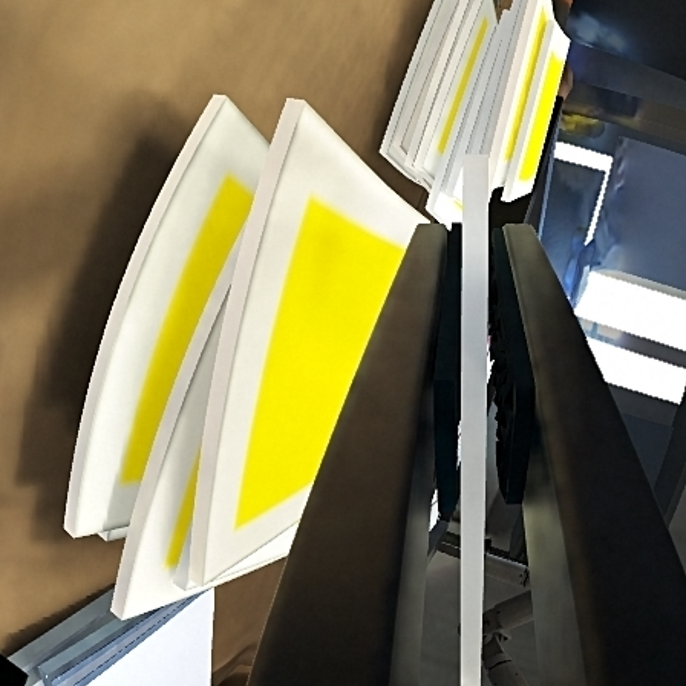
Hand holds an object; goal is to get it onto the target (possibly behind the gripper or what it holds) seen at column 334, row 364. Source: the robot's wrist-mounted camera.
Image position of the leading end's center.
x=463, y=410

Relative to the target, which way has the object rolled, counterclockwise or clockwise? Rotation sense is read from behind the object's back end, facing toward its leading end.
counterclockwise

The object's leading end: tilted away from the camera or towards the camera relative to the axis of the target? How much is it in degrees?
5° towards

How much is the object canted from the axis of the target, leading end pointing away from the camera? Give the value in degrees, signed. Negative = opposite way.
-5

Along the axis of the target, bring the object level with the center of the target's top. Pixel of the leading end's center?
x=333, y=362

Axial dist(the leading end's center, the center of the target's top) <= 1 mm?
no

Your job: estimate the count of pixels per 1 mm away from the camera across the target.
1.3

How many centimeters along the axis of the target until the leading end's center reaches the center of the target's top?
3.87 cm

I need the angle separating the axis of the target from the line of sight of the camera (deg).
68

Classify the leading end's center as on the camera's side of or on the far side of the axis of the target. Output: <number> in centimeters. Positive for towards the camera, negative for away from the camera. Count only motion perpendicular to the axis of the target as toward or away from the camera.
0.10

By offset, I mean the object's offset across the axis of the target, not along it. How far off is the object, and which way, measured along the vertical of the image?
0.7 mm toward the top

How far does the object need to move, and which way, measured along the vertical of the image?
0.7 mm toward the bottom
